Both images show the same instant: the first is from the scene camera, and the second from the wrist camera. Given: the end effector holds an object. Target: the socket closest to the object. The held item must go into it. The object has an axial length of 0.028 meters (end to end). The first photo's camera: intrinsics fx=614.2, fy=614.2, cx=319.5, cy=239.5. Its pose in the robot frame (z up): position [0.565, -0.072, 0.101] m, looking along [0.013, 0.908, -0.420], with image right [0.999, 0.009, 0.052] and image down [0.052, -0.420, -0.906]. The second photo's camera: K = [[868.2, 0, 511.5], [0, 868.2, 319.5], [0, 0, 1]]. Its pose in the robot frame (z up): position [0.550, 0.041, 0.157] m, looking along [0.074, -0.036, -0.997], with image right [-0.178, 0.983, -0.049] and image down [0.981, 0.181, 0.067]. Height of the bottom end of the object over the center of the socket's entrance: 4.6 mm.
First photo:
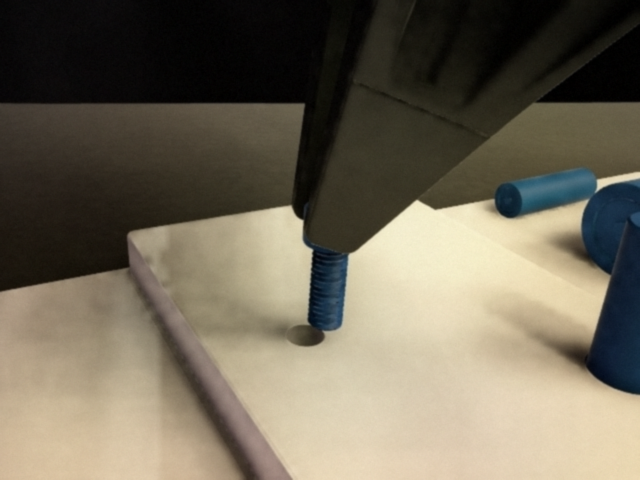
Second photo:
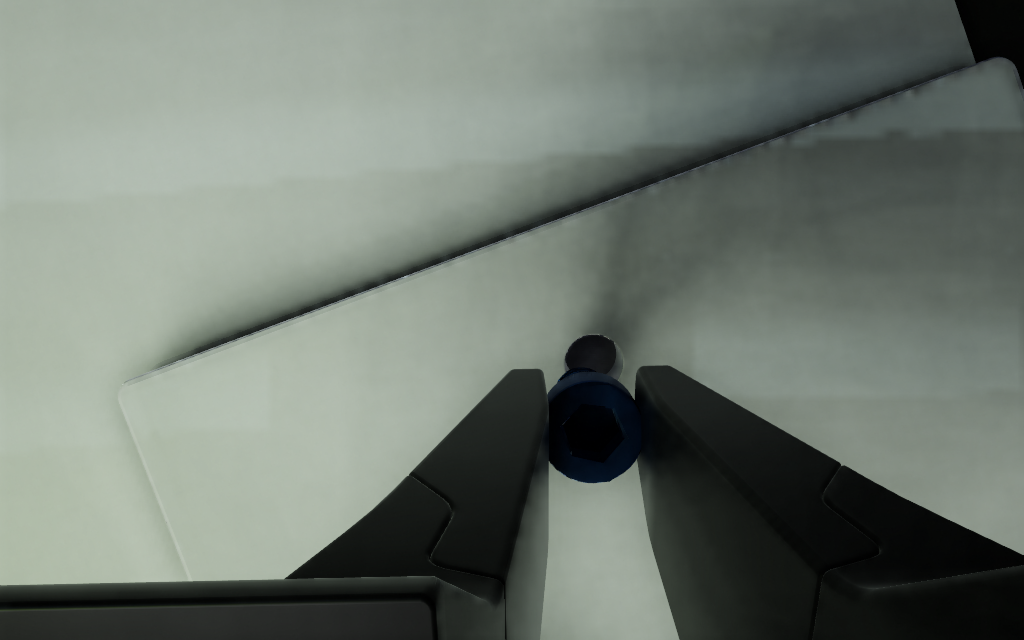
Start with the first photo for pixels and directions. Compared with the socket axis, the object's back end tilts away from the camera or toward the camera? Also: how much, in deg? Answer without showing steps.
away, 1°
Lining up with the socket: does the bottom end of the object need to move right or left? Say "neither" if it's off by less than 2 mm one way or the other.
left
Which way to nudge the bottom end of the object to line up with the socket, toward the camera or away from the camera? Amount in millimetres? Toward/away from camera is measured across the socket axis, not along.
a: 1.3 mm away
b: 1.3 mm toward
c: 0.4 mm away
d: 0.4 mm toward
a
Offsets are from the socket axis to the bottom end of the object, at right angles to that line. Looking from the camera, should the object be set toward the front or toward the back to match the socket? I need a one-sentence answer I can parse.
It should be set toward the back.
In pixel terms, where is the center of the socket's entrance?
[305, 334]
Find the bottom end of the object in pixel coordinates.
[324, 322]
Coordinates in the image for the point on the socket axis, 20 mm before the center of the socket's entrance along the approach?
[309, 259]
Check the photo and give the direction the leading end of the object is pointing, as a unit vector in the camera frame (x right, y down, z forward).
[-0.07, 0.91, 0.40]
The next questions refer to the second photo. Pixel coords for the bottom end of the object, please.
[581, 393]
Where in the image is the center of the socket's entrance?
[593, 363]
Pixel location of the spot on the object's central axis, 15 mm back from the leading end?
[586, 411]
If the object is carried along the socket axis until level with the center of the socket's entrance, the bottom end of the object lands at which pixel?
[580, 388]
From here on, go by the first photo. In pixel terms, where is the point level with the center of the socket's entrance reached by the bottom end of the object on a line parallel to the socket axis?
[323, 339]
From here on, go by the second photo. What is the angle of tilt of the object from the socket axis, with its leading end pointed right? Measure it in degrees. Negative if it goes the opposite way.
-1
